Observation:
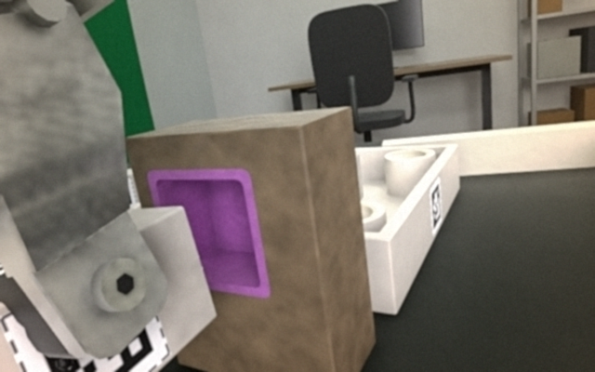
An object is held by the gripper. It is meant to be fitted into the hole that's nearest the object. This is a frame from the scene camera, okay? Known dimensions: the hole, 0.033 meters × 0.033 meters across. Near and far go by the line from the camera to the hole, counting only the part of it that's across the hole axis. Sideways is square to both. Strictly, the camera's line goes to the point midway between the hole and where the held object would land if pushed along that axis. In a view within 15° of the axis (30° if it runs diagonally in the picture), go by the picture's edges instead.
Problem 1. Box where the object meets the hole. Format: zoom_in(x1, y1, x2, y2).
zoom_in(0, 2, 370, 372)
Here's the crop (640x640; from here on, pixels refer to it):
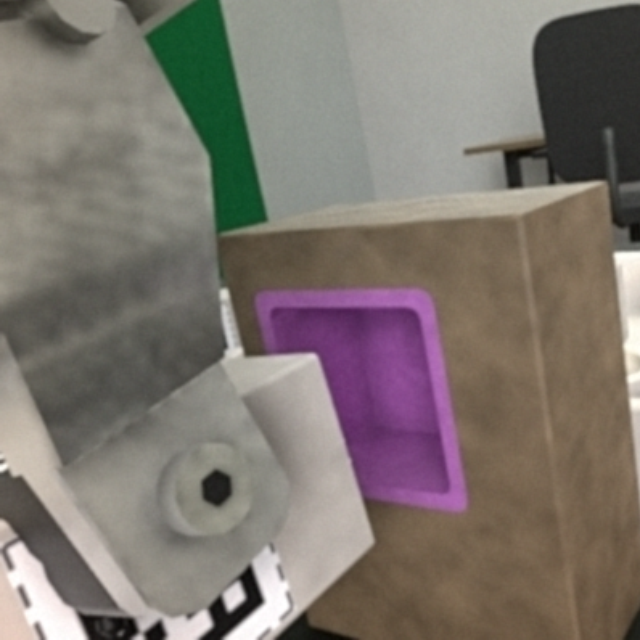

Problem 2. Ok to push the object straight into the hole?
Not yet. Twist the object 5° clockwise, as seen from its rear end. Then slide it straight in.

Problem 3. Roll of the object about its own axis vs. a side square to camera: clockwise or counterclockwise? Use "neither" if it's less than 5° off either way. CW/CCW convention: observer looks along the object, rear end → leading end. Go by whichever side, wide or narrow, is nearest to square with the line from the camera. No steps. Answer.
Clockwise

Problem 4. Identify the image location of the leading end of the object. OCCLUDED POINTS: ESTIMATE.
(275,449)

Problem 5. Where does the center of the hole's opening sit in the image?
(357,398)

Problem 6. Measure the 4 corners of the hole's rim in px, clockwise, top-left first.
(267,307), (418,306), (452,496), (306,475)

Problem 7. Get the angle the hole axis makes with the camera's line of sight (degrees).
47°

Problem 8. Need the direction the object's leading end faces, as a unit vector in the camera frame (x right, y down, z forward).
[0.45, -0.32, 0.83]

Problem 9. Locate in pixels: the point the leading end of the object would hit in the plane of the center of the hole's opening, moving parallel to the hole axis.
(357,400)
